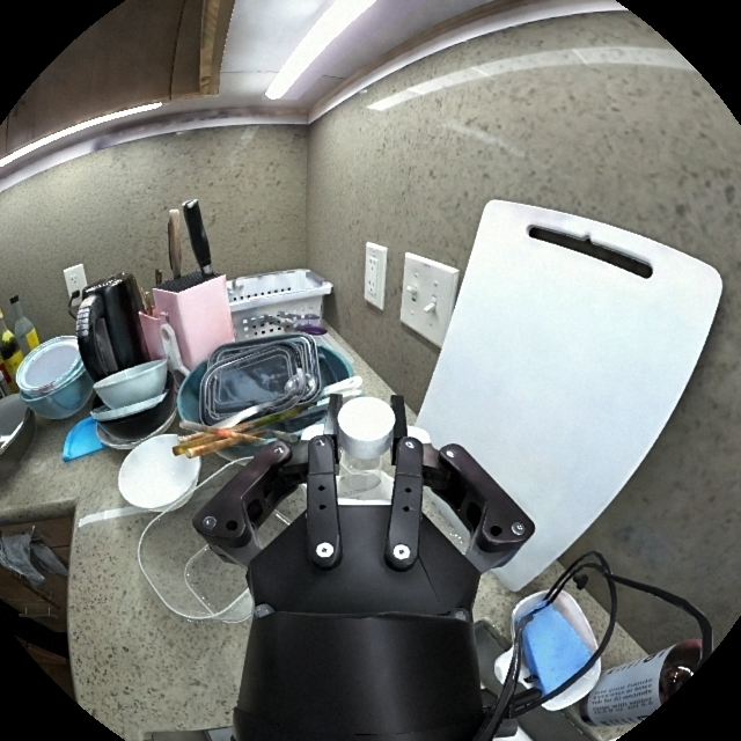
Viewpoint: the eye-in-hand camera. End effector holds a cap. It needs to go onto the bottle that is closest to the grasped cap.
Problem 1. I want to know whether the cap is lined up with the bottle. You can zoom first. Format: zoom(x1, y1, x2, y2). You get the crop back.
zoom(320, 390, 440, 510)
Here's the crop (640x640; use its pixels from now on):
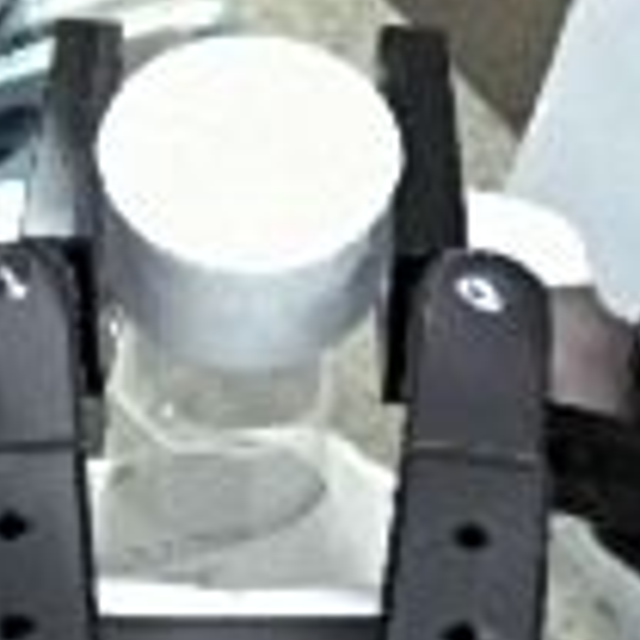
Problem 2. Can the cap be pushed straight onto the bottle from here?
No. Tilt the cap's tail end 10° to the far side, pivoting on its bottom. Shift the cap 2 mm left and 8 mm to the near side. Then guide it straight on.
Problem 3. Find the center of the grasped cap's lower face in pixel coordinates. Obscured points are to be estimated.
(246,246)
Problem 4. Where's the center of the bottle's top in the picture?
(223,368)
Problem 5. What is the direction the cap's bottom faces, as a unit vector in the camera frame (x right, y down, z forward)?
[-0.03, 0.74, 0.67]
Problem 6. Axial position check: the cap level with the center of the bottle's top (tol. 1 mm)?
No
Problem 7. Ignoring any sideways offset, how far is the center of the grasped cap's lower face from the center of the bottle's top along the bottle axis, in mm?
11 mm
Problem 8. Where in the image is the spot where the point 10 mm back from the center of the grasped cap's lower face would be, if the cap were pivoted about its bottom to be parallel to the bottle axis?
(249,176)
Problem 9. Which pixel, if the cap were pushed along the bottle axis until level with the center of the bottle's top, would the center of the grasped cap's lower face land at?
(242,317)
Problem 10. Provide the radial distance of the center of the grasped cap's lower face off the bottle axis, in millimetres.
8 mm
